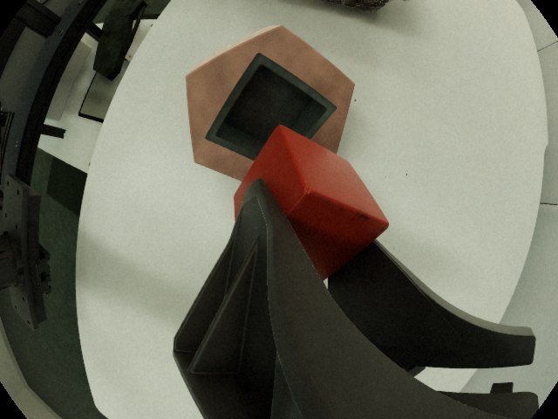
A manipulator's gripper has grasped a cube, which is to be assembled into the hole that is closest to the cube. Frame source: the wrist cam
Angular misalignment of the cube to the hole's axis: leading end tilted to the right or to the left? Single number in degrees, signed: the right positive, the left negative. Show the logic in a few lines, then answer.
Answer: Leading end at [291, 177]
50 mm back along its center line: [317, 250]
If it were straight, that would be at [317, 250]
The difference has a component of 0.6 px to the left
At about 2.37 px/mm, that's 0.6 / 2.37 = 0.3 mm
Its tail end leans asin(0.3 / 50) = 0° that way
Answer: 0
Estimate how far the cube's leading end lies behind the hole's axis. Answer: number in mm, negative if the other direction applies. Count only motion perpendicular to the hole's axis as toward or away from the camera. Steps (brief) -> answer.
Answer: Leading end at [291, 177], hole at [271, 120]
Gap along the axis ≈ 29.0 mm
Pushed straight in, it lands at [281, 151]
Its miss has a component of 33.1 px away from the viewer
Scale that way ≈ 1.36 px/mm
Offset = 33.1 / 1.36 = 24.3 mm
Answer: 24.3
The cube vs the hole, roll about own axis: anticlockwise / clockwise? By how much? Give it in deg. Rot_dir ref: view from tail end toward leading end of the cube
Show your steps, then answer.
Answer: Across its leading end, its midline runs from [269, 207] to [317, 143]
Matched to the hole, that would run from [267, 206] to [320, 144]
So it's rolled about 4° anticlockwise
Answer: 4° anticlockwise
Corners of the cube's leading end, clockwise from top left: [278, 122], [349, 161], [300, 217], [232, 195]
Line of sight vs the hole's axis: 25°
